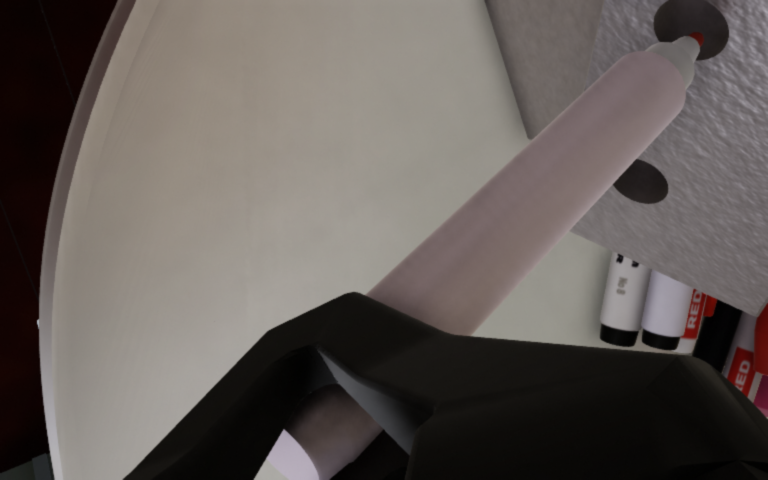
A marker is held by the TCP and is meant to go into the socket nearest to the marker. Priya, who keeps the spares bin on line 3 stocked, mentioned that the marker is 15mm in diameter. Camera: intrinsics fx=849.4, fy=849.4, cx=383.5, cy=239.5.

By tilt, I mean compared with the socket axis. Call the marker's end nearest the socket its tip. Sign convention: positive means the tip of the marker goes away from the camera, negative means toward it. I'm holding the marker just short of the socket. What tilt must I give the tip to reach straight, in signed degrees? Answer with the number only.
-8

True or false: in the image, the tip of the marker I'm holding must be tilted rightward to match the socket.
False

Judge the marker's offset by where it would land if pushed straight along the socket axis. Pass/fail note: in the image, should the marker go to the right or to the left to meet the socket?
To the left

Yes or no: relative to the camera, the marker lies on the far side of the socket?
No

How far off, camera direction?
2.5 mm too close to the camera.
